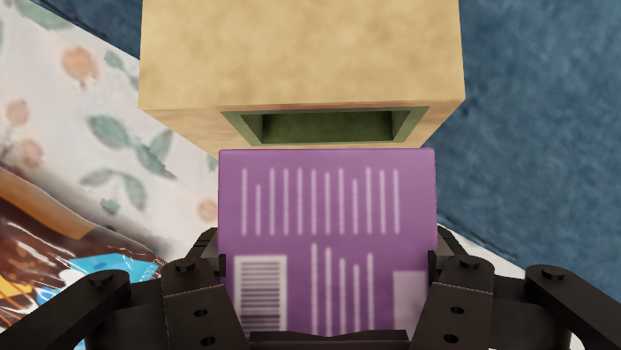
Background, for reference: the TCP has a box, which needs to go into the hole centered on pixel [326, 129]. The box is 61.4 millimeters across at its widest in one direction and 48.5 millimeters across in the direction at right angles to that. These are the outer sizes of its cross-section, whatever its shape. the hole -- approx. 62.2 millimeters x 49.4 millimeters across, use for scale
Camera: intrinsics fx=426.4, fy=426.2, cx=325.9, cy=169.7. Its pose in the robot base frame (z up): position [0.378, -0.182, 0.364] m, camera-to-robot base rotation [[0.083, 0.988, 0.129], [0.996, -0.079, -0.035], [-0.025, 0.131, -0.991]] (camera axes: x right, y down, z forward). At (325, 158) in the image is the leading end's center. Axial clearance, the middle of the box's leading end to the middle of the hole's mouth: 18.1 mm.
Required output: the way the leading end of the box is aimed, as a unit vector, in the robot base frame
[-0.97, 0.07, -0.22]

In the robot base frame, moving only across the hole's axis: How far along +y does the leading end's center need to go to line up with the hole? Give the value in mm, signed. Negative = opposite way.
-0.8

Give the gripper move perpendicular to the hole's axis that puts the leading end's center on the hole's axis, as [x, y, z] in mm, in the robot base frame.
[8.9, -0.8, -30.4]

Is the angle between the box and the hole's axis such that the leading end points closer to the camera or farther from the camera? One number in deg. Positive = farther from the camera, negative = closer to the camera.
-3.7

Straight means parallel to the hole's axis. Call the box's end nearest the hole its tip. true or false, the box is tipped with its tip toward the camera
true

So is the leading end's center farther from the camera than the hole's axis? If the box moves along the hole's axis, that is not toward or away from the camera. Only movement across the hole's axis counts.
No

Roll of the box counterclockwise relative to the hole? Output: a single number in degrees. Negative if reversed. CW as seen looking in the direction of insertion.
-2.5

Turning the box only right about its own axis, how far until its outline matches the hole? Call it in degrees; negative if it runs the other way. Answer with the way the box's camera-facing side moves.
-2.5

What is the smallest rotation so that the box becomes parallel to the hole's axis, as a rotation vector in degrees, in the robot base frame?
[0, -4, 1]

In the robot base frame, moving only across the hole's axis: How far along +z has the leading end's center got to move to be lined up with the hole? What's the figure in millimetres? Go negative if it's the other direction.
-30.4

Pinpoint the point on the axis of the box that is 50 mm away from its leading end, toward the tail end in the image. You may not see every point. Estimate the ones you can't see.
(326, 309)

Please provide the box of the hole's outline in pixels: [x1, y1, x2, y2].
[239, 110, 411, 144]

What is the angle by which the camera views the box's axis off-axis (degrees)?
83.2°

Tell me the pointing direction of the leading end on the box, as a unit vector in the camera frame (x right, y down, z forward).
[-0.01, -1.00, 0.09]

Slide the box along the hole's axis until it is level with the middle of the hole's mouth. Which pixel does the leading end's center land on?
(324, 106)

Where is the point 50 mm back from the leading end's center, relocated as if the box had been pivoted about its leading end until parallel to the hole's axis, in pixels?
(328, 311)
